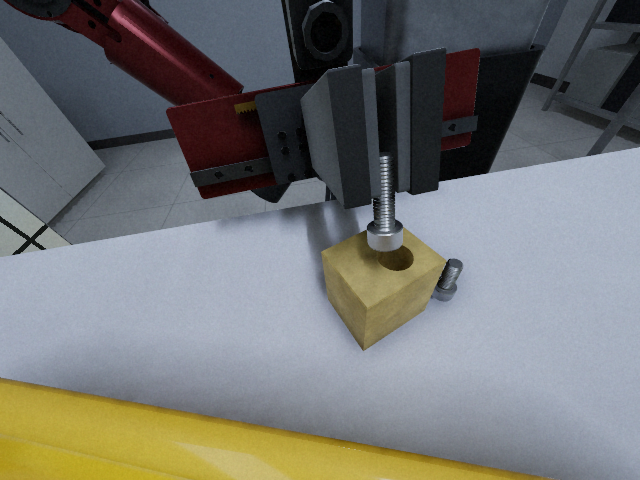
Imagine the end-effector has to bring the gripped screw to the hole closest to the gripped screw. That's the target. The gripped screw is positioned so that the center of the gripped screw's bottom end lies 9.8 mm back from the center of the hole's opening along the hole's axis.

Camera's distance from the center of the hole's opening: 8.4 cm
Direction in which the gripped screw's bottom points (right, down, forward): [0.16, 0.84, 0.52]
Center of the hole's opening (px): (394, 256)
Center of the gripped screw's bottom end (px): (384, 243)
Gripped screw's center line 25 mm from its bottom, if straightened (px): (395, 167)
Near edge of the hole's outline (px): (392, 270)
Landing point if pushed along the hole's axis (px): (382, 263)
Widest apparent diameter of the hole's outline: 38 px
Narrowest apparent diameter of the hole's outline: 27 px

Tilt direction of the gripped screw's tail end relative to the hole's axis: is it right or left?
Left

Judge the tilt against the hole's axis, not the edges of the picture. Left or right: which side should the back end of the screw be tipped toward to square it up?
Right
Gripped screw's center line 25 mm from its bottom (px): (382, 158)

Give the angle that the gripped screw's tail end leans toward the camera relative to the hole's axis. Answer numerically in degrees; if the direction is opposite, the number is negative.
-12

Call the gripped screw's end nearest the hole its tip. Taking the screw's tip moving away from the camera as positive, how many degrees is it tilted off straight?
-12°

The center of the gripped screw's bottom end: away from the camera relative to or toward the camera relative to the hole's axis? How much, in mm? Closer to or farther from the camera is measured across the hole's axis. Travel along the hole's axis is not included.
Toward, 3.9 mm

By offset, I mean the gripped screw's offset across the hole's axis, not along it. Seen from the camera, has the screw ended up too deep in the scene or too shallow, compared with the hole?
Too shallow
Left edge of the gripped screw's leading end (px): (368, 242)
